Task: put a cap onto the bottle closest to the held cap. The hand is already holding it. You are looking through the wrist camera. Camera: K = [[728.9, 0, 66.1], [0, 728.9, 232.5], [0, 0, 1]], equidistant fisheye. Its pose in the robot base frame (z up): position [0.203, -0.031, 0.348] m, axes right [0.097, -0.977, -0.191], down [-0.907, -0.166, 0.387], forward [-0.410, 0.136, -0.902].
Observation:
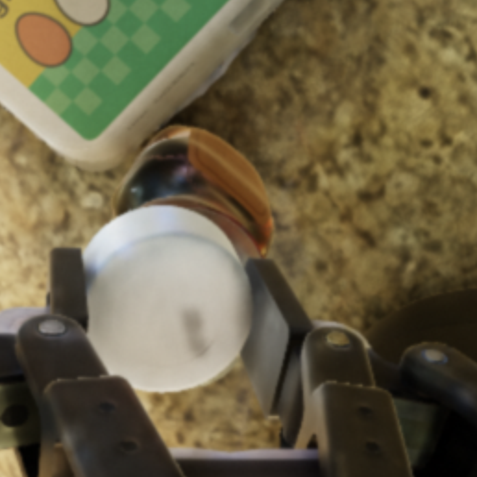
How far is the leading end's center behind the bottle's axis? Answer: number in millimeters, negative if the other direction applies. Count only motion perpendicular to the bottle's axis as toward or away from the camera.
-23.0
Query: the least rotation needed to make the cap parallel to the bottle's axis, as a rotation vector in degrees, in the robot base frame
[-10, -7, 0]
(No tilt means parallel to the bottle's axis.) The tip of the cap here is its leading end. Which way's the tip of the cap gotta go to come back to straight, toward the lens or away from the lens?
Toward
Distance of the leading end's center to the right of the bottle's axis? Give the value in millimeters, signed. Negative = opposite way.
-7.6
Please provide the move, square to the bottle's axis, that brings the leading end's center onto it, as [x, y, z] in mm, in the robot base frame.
[-22.6, -8.7, 0.0]
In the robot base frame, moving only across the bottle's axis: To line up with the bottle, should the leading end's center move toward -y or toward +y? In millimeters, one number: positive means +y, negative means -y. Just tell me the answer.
-8.7
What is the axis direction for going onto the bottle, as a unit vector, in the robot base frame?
[0.00, 0.00, -1.00]
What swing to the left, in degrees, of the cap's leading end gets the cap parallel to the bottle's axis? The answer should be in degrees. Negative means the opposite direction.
-10
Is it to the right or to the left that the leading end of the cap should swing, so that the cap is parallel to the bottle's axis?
right
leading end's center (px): (158, 286)
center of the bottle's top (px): (181, 337)
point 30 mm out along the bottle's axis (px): (174, 400)
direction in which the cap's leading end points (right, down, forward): [0.00, -0.29, 0.96]
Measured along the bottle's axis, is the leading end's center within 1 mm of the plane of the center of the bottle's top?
no
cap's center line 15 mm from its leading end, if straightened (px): (153, 316)
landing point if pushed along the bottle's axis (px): (163, 259)
